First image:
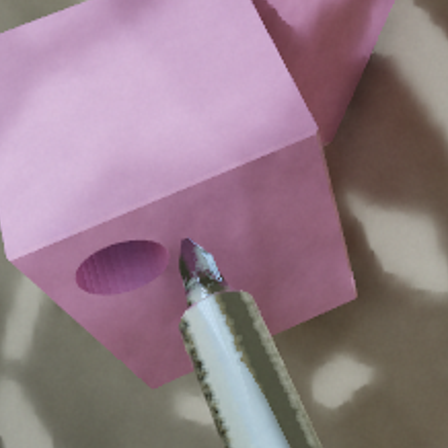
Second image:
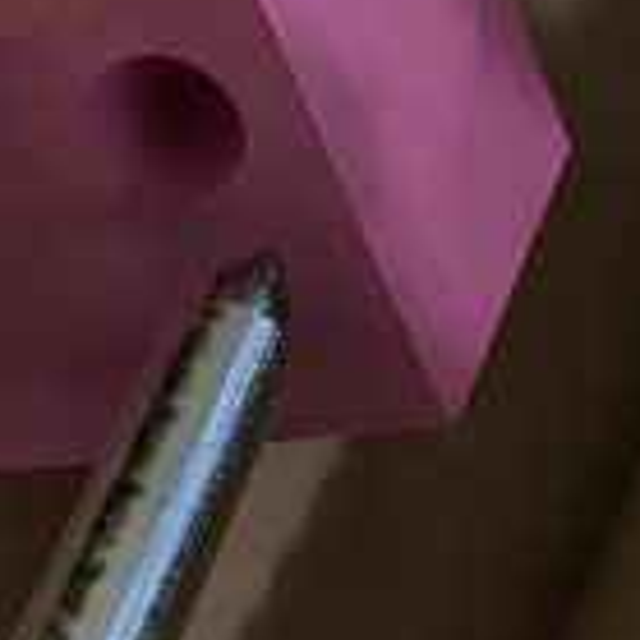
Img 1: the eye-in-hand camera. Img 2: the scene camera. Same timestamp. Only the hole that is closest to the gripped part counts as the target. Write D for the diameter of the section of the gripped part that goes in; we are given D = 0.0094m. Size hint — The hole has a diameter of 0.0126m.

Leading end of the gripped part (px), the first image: (185,240)
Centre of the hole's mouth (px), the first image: (123,268)
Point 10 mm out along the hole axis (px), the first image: (141,331)
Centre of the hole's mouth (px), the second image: (163,128)
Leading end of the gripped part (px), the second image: (275,250)
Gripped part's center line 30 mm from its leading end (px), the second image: (144,536)
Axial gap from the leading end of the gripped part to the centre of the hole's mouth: 4 mm
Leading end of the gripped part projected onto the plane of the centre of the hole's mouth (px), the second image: (291,219)
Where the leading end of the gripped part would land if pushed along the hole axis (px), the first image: (176,216)

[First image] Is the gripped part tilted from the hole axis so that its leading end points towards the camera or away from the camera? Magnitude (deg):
Away, 1°

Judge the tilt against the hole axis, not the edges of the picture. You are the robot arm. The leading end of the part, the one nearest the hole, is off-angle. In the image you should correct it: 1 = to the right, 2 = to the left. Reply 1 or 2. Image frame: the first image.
1

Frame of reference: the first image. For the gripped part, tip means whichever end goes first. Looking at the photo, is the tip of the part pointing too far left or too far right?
It's pointing too far left.

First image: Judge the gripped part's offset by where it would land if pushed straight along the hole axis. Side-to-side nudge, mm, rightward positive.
-9 mm

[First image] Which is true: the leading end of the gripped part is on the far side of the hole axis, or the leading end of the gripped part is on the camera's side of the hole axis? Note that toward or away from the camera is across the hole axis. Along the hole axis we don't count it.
Camera's side

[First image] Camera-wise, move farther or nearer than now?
Farther
